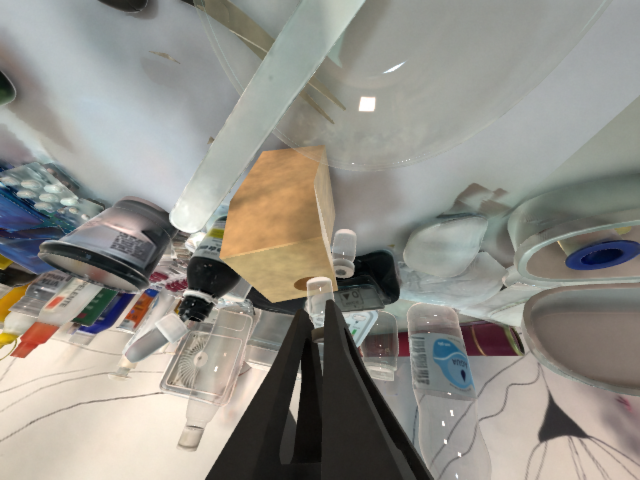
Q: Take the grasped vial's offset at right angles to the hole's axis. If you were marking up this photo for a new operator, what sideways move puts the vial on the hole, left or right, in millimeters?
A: Left, 5.6 mm
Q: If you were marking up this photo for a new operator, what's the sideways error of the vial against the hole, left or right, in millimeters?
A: Right, 5.6 mm
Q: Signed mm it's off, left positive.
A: -5.6 mm
